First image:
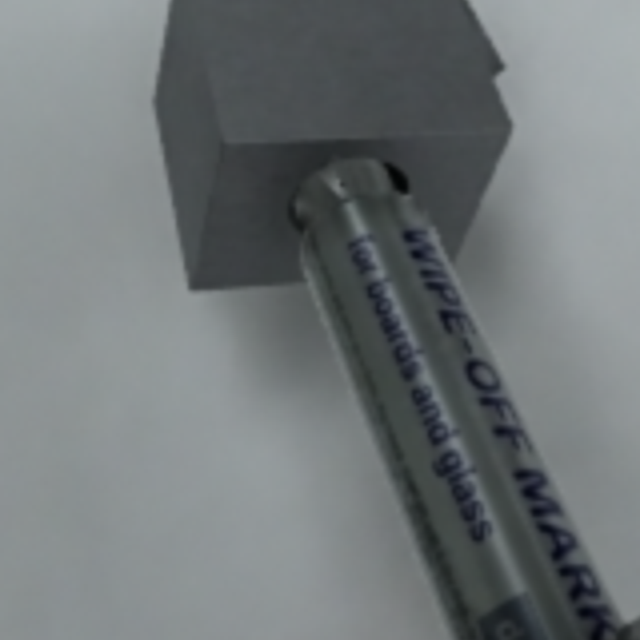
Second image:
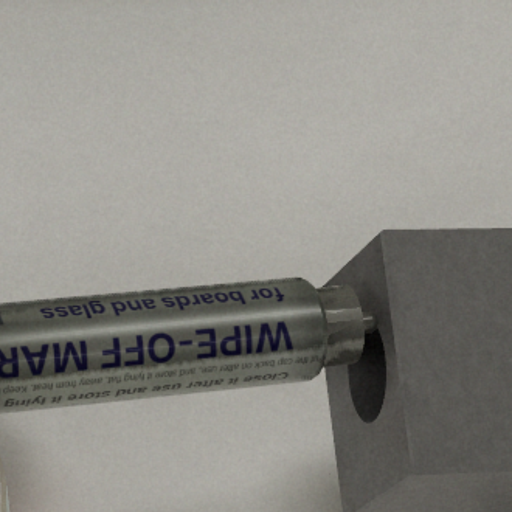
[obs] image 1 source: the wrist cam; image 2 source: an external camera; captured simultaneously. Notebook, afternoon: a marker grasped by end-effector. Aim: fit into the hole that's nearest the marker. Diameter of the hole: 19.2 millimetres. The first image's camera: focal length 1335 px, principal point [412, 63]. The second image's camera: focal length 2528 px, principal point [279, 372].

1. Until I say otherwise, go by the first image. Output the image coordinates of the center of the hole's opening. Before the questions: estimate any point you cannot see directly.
[348, 200]

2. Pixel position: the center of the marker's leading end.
[329, 161]

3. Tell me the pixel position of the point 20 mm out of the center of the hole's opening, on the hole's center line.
[381, 308]

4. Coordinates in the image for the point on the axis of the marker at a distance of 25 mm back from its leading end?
[388, 295]

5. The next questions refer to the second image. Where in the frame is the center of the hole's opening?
[366, 370]

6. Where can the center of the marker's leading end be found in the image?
[377, 320]

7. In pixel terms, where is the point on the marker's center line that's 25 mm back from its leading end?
[248, 333]

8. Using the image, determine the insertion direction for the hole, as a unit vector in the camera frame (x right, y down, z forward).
[0.94, -0.03, 0.33]

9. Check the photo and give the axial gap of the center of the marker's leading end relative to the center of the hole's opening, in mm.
1

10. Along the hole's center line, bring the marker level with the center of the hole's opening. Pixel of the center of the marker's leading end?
[384, 320]

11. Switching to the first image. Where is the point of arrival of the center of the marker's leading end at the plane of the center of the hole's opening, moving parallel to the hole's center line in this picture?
[327, 153]

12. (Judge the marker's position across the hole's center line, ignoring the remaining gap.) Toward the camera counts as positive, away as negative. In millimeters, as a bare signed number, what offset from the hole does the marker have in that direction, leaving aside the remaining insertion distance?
13

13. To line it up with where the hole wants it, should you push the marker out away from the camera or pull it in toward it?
Push out

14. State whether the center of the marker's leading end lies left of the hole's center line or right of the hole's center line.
Left

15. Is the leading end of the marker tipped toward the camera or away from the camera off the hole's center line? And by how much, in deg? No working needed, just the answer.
1° away

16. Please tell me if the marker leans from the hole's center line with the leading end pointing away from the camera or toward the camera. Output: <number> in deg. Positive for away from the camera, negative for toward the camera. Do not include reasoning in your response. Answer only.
+1

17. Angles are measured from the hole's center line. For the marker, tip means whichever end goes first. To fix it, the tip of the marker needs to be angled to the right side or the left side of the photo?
It needs to be angled to the right side.

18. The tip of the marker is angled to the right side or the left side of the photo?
It is angled to the left side.

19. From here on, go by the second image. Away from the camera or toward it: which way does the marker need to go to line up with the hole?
away
